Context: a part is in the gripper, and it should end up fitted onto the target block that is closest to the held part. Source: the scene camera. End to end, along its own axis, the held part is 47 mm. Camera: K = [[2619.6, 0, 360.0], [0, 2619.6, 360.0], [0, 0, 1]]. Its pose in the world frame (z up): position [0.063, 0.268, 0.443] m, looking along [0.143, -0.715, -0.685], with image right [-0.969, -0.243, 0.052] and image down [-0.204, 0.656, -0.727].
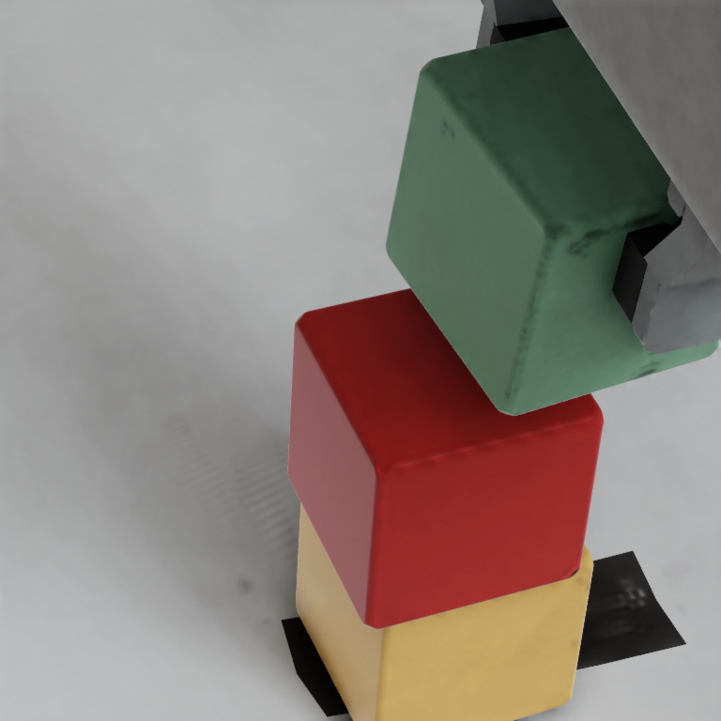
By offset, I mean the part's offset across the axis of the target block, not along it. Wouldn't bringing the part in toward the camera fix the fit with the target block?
No

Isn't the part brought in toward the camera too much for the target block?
Yes

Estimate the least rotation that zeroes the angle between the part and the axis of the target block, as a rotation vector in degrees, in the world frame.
[1, 5, 0]

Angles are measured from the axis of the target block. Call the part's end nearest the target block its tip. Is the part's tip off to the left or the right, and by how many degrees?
The left, 5°

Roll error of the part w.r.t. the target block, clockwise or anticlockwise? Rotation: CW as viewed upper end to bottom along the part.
Anticlockwise

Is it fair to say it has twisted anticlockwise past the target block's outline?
Yes

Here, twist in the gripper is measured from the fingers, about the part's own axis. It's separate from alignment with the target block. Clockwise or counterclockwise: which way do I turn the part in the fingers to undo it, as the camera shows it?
clockwise

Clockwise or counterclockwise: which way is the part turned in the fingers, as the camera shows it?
counterclockwise

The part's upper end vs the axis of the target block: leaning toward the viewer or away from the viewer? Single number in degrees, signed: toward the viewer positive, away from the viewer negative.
2

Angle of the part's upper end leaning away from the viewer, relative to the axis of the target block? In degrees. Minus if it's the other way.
-2

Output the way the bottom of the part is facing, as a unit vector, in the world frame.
[0.09, -0.02, -1.00]

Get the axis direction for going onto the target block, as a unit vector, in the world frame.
[0.00, 0.00, -1.00]

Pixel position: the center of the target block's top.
(447, 361)

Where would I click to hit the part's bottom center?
(548, 304)

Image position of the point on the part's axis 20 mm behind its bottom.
(568, 226)

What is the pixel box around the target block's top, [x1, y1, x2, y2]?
[291, 261, 609, 471]

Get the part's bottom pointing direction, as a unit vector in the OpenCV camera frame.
[-0.14, 0.69, 0.71]

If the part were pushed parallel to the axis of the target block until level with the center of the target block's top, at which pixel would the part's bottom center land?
(537, 381)

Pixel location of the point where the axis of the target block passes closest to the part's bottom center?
(455, 284)
